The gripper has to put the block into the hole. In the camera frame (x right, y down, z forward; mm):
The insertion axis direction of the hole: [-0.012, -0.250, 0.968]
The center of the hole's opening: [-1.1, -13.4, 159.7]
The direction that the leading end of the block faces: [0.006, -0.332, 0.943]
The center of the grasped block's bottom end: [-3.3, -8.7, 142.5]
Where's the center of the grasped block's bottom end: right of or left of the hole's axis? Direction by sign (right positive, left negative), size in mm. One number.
-2.4
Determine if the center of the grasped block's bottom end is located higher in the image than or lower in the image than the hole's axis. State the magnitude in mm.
Lower, 0.2 mm
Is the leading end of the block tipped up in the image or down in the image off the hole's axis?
Up
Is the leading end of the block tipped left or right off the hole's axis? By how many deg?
Right, 1.1°
